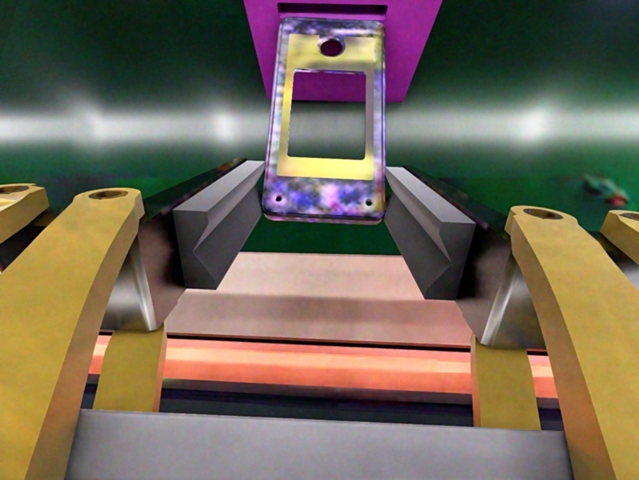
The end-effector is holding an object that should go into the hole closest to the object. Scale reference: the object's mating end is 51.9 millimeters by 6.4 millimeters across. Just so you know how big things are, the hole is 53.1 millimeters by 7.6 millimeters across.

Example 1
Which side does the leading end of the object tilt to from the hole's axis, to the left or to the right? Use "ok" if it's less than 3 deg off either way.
ok

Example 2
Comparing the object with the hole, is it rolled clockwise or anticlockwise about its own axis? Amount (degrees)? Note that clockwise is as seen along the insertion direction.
1 deg clockwise

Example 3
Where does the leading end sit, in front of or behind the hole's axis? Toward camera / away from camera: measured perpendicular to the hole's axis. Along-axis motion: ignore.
Behind

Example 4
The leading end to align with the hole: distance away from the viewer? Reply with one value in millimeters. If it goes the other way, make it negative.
-4.7

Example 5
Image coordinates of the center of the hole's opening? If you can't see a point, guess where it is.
[332, 11]

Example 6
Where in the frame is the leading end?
[332, 23]

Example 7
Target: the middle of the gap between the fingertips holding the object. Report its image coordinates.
[324, 185]

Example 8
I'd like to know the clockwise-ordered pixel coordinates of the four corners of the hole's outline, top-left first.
[276, 2], [388, 5], [385, 20], [278, 17]

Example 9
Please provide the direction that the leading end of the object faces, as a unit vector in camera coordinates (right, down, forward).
[0.05, -0.97, 0.25]

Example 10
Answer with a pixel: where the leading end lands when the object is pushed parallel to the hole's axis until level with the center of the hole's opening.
[332, 20]

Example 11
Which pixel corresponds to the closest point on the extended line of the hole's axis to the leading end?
[332, 14]
